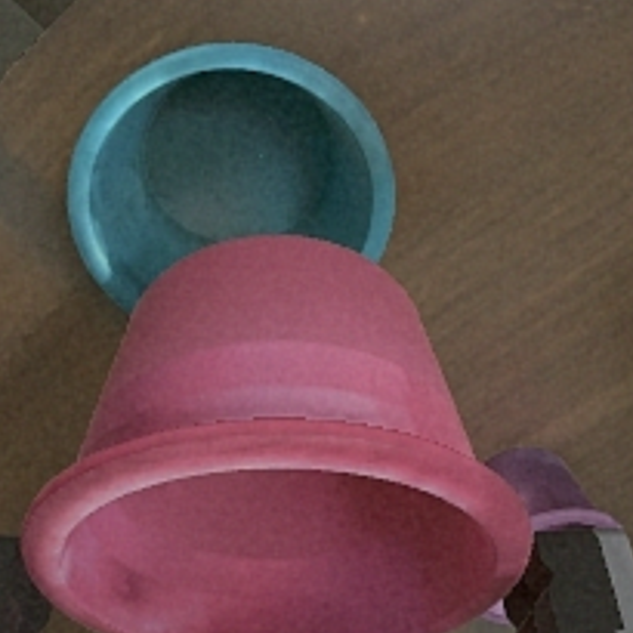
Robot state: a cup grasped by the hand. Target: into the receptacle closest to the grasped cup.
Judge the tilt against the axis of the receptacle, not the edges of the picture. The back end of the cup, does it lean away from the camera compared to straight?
Yes
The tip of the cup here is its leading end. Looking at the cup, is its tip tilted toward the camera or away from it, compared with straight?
toward
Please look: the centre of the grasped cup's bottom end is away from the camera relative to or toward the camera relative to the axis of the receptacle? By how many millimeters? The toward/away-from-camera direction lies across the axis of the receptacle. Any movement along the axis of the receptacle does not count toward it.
away, 10.7 mm
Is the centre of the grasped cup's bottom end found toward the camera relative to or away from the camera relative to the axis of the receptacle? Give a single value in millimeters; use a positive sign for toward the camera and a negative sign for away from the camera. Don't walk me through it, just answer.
-10.7
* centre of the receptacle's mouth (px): [228, 209]
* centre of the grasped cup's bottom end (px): [274, 351]
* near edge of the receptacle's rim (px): [235, 68]
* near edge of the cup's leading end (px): [285, 230]
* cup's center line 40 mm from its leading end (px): [276, 553]
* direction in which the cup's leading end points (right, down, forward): [-0.02, -0.81, 0.59]
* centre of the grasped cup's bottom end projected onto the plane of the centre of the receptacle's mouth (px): [272, 254]
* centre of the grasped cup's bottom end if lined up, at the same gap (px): [217, 295]
